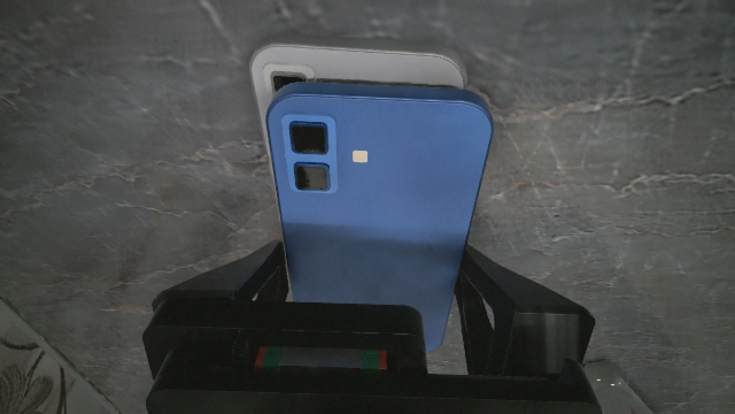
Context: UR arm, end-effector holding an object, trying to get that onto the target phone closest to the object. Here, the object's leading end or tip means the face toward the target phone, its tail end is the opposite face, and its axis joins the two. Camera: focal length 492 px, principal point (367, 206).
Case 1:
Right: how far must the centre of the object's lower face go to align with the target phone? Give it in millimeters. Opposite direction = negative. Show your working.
Leading end at (374, 243), target phone at (358, 209)
Gap along the axis ≈ 12.0 mm
Pushed straight on, it lands at (377, 221)
Its miss has a component of 20.7 px right
Scale that way ≈ 2.37 px/mm
Offset = 20.7 / 2.37 = 8.7 mm
Final answer: -8.7

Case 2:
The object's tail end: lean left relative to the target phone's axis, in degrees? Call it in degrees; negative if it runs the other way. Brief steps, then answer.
Leading end at (374, 243)
10 mm back along its center line: (373, 262)
If it were straight, that would be at (371, 263)
The difference has a component of 1.5 px right
At about 2.52 px/mm, that's 1.5 / 2.52 = 0.6 mm
Its tail end leans asin(0.6 / 10) = 3° that way, so its leading end points left
Final answer: -3

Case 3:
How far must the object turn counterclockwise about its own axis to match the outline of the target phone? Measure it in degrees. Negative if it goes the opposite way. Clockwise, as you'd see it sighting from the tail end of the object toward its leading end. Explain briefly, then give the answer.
Across its leading end, its midline runs from (287, 238) to (461, 247)
Matched to the target phone, that would run from (287, 239) to (461, 247)
So it's rolled about 1° clockwise
Final answer: 1

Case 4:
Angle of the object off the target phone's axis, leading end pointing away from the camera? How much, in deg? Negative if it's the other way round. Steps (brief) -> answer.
Leading end at (374, 243)
10 mm back along its center line: (373, 262)
If it were straight, that would be at (371, 263)
The difference has a component of 0.9 px closer to the camera
At about 1.48 px/mm, that's 0.9 / 1.48 = 0.6 mm
Its tail end leans asin(0.6 / 10) = 3° that way, so its leading end points farther from the camera
Final answer: 3

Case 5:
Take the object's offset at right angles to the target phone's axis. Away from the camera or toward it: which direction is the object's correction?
Toward the camera.

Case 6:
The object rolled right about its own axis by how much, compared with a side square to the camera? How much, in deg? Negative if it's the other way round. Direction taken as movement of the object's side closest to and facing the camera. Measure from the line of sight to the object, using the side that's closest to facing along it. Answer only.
-1

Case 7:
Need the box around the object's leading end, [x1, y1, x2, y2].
[264, 78, 499, 341]

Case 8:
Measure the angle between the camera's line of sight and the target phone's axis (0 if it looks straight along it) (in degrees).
49 degrees

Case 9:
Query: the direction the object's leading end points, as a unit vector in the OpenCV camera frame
[0.05, -0.70, 0.71]

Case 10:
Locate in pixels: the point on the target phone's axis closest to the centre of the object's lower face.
(354, 231)
